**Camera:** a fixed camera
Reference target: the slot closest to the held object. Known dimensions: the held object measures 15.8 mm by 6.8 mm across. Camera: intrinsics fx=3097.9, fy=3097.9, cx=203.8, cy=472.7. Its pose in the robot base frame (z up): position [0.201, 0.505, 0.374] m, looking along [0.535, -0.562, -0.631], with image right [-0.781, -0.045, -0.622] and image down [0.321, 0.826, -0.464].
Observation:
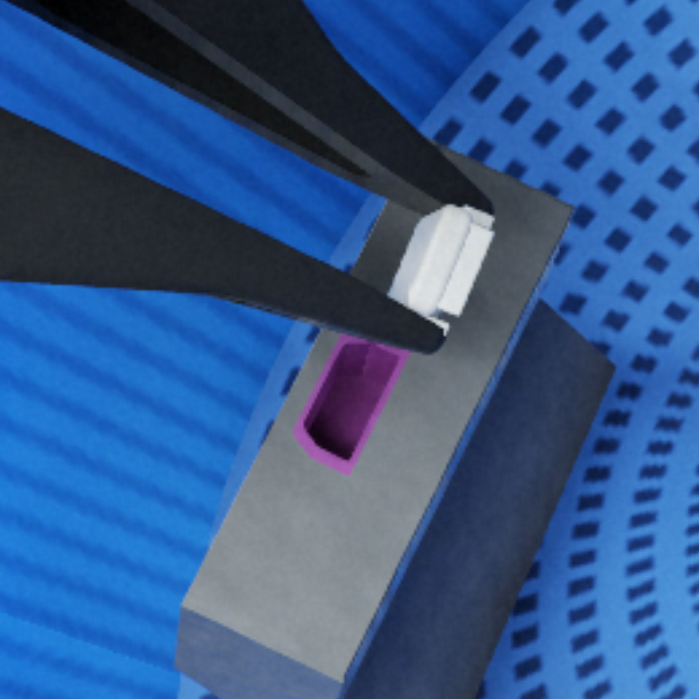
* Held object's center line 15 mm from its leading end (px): (441, 267)
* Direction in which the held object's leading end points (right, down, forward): [-0.07, -0.01, 1.00]
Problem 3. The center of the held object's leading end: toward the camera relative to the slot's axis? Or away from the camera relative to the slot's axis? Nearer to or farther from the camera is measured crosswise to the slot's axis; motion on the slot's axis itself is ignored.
Away
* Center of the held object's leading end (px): (424, 274)
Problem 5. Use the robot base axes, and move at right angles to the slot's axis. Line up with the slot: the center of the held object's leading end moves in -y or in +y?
+y
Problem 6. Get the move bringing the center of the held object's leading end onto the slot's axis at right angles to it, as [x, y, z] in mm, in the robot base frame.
[6.0, 5.1, 3.1]
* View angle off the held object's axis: 9 degrees
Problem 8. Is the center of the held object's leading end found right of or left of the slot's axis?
Right
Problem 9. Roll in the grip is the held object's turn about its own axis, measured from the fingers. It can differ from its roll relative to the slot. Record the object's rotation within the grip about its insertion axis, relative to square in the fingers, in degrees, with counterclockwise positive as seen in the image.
+2°
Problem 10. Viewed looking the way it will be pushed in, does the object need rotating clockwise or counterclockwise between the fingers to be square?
clockwise
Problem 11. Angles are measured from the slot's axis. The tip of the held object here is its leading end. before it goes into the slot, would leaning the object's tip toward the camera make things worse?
no
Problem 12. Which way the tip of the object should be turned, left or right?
It should be turned to the right.
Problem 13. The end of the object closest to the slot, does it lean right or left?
It leans left.
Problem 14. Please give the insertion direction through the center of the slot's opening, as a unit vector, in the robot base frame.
[0.63, -0.30, -0.72]
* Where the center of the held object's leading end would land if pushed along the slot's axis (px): (398, 363)
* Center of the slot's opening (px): (349, 396)
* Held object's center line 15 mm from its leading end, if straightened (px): (436, 231)
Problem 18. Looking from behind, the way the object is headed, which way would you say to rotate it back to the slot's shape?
Clockwise.
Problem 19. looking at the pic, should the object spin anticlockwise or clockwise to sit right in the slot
clockwise
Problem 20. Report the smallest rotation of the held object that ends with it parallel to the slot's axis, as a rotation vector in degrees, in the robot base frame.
[13, 3, 10]
